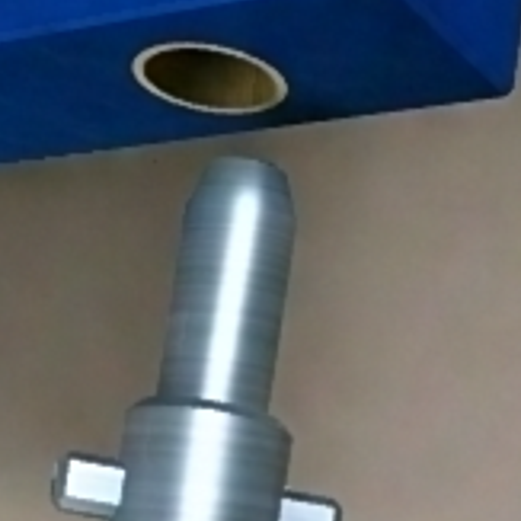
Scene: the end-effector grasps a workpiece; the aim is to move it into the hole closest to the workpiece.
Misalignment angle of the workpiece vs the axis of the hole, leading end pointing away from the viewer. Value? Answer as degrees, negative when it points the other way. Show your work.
If it were straight, the workpiece would be seen about 68° from end-on
It's seen about 74° from end-on
Its tail end leans 74 - 68 = 6° away from the viewer, so its leading end points toward the viewer
Final answer: -6
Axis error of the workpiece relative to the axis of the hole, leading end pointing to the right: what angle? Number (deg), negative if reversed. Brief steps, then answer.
Leading end at (248, 167)
20 mm back along its center line: (205, 450)
If it were straight, that would be at (206, 444)
The difference has a component of 0.4 px to the left
At about 14.3 px/mm, that's 0.4 / 14.3 = 0.0 mm
Its tail end leans asin(0.0 / 20) = 0° that way
Final answer: 0
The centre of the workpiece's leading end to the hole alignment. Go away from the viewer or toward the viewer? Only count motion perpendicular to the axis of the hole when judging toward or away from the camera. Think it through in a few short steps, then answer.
Leading end at (248, 167), hole at (209, 79)
Gap along the axis ≈ 5.3 mm
Pushed straight in, it lands at (259, 95)
Its miss has a component of 7.4 px away from the viewer
Scale that way ≈ 5.99 px/mm
Offset = 7.4 / 5.99 = 1.2 mm
Final answer: toward
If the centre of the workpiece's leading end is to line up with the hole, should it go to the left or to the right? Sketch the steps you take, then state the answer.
Leading end at (248, 167), hole at (209, 79)
Gap along the axis ≈ 5.3 mm
Pushed straight in, it lands at (259, 95)
Its miss has a component of 51.2 px to the right
Scale that way ≈ 14.3 px/mm
Offset = 51.2 / 14.3 = 3.6 mm
Final answer: left
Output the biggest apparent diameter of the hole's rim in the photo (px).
136 px
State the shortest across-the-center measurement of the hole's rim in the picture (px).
57 px
